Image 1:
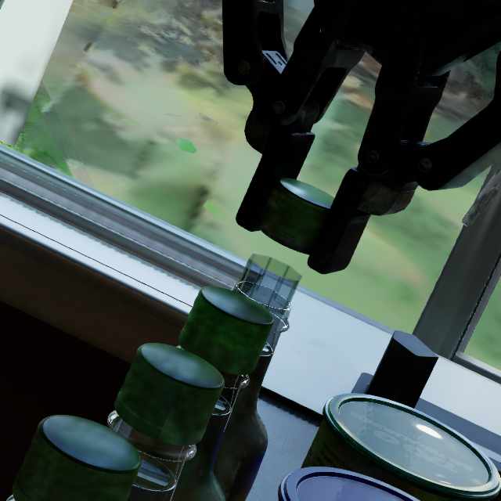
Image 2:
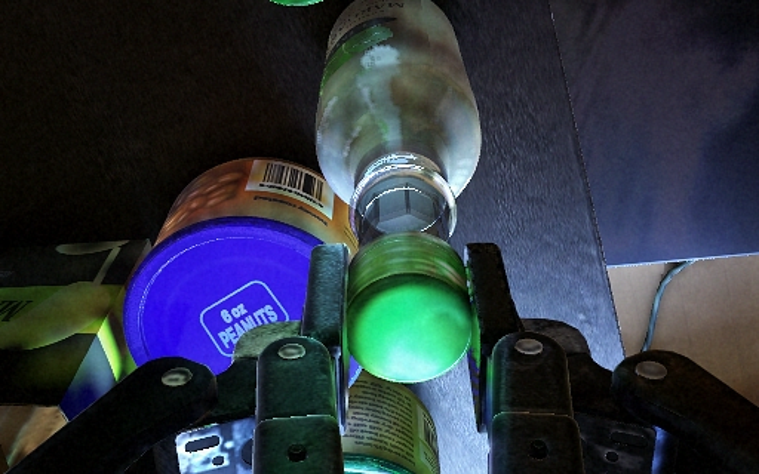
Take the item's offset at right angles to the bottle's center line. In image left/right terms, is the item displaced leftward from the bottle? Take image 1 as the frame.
No
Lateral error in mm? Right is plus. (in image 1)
0.9 mm
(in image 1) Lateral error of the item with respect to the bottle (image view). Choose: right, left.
Right
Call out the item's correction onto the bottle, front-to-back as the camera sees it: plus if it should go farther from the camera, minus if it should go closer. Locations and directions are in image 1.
-1.8 mm
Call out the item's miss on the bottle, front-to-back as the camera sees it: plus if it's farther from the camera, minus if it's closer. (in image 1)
+1.8 mm
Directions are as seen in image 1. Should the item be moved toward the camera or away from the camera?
toward the camera
